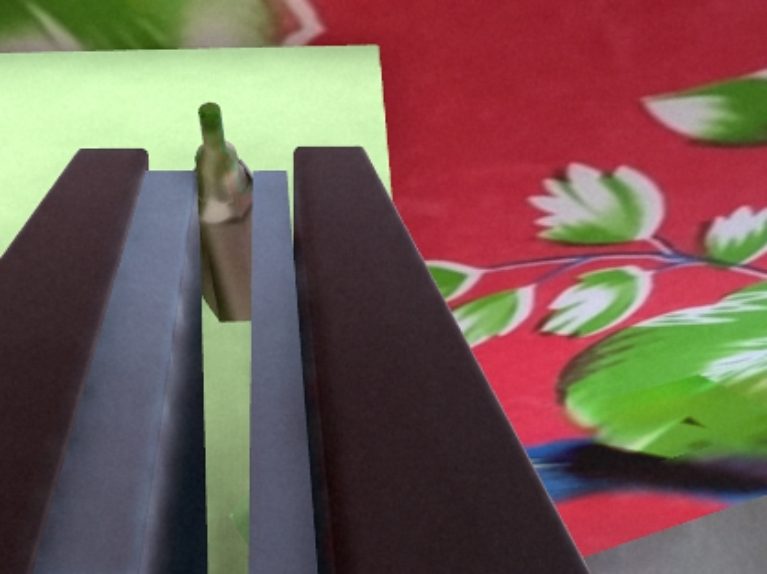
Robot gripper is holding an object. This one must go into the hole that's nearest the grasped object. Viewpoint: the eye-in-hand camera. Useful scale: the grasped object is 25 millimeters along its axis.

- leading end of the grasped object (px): [237, 299]
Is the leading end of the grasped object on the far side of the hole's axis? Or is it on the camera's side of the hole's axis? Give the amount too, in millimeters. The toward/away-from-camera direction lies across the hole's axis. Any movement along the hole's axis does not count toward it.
4.9 mm to the far side
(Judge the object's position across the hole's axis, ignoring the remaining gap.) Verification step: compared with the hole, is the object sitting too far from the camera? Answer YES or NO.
YES
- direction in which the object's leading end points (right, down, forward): [0.04, 0.49, 0.87]
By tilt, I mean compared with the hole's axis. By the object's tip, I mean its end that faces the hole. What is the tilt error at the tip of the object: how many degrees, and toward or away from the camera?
8° away from the camera
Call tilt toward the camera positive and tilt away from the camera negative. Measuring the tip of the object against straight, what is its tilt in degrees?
-8°
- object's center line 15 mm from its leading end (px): [222, 199]
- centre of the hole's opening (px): [267, 515]
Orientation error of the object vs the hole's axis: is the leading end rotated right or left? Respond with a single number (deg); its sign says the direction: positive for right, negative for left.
1
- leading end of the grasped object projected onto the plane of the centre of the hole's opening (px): [251, 463]
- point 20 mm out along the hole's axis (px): [260, 410]
